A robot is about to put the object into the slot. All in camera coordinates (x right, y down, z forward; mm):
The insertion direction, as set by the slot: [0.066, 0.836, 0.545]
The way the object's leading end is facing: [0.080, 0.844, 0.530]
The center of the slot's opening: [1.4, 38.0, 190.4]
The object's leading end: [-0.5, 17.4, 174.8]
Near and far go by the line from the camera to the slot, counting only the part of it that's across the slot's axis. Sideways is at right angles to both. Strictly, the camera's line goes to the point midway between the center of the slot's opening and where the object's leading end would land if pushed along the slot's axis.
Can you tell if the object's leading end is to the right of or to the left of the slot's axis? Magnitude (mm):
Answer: 0 mm

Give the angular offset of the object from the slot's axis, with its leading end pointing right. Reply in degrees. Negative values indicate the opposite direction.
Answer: 1

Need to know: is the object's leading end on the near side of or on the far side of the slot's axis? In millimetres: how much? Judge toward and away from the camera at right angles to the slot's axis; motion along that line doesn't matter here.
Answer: Near side, 2 mm

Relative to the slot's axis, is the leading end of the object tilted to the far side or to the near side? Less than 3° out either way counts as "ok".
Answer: ok
